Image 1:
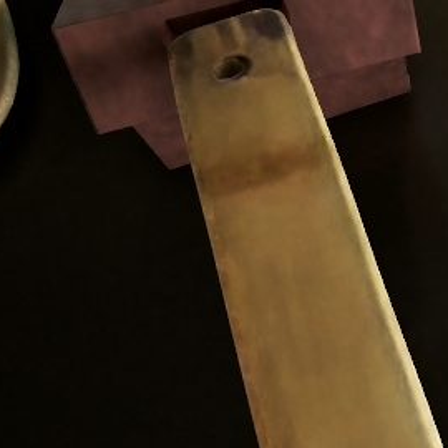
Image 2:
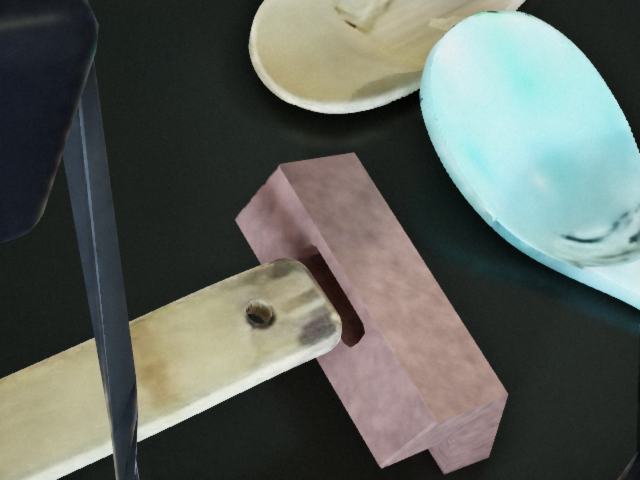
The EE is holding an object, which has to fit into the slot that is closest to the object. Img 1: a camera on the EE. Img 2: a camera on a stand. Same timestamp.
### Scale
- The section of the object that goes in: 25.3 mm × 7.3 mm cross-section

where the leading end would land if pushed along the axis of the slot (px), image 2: x=331, y=294
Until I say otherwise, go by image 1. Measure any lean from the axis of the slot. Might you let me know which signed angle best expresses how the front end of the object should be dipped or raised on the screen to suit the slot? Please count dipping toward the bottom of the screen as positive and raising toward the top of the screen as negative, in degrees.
+18°
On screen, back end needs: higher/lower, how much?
Higher, 18°
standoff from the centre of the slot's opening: 3 mm
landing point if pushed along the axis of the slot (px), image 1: x=226, y=25
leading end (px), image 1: x=227, y=29
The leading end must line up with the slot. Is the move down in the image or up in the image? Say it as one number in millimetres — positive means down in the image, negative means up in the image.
0
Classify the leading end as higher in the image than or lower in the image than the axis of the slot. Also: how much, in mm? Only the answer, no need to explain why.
0 mm
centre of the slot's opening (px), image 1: x=226, y=27
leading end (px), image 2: x=323, y=296
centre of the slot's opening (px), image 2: x=330, y=295
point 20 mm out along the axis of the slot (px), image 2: x=269, y=311
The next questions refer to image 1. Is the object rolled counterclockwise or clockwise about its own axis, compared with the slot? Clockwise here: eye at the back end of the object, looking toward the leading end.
counterclockwise
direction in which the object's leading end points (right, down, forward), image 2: [0.81, -0.34, 0.47]
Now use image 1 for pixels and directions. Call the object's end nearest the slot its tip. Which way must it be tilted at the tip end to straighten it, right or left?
right
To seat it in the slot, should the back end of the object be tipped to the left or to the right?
left
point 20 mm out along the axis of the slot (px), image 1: x=231, y=56
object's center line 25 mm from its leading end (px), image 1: x=248, y=105
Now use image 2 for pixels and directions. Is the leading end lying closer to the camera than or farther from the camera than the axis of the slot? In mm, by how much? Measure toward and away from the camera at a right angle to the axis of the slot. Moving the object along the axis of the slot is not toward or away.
0 mm
